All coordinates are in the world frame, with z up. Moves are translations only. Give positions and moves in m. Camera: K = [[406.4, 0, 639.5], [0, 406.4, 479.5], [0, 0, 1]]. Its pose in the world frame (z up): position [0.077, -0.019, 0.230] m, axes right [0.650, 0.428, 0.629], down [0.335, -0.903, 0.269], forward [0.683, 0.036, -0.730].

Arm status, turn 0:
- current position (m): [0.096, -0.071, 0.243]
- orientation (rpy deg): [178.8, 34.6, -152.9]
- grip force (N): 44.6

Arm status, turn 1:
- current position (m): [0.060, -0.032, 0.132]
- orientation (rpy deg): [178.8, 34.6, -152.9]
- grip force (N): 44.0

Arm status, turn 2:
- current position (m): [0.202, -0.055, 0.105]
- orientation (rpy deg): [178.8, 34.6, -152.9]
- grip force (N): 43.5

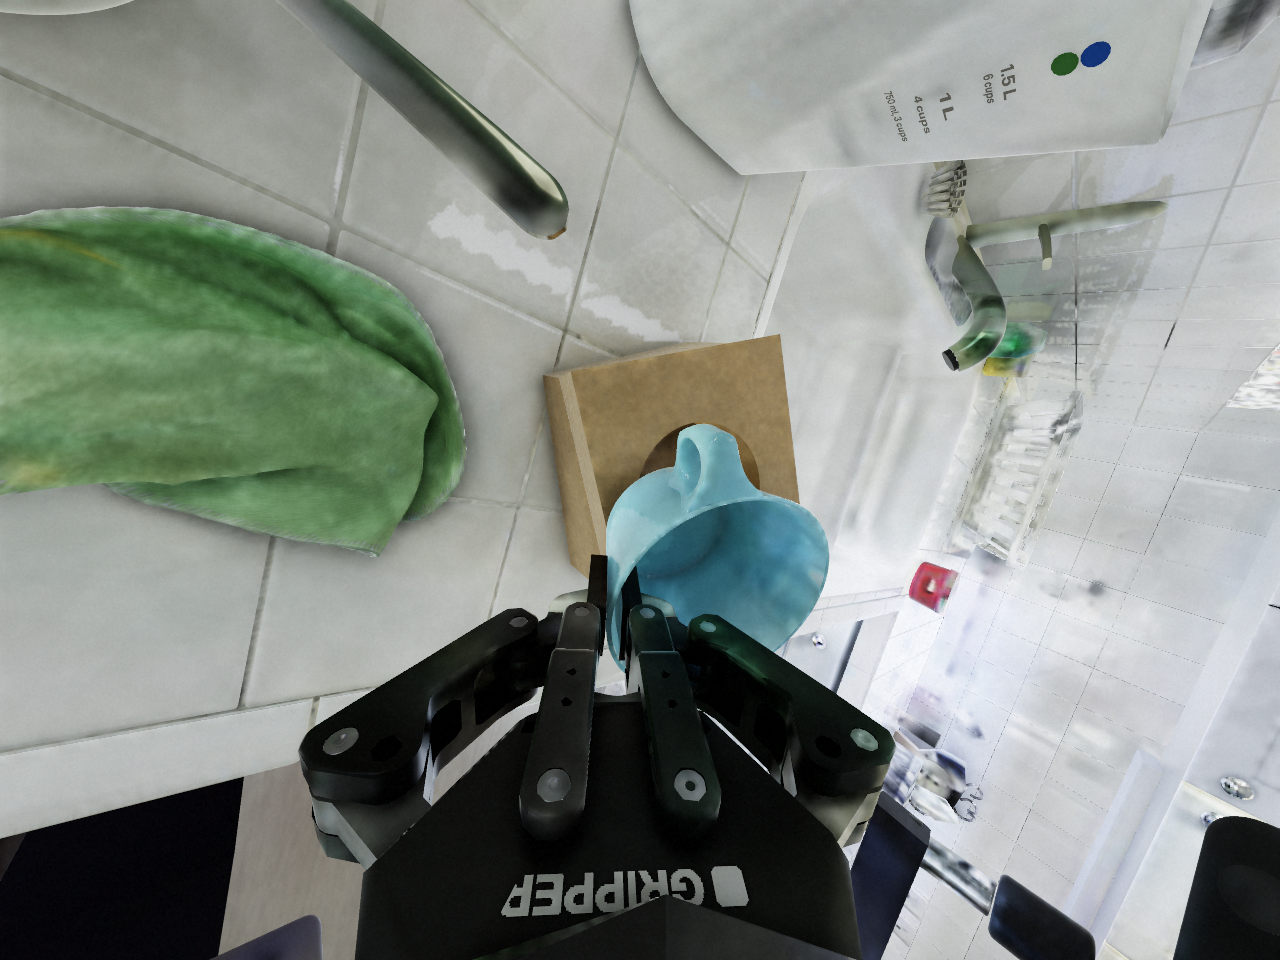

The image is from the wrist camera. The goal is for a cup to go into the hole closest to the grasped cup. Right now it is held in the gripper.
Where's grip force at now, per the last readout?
43.5 N

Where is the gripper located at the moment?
[0.202, -0.055, 0.105]

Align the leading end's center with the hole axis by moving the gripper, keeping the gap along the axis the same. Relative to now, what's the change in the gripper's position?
[0.017, 0.023, 0.006]

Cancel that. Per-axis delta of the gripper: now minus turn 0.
[0.106, 0.016, -0.138]
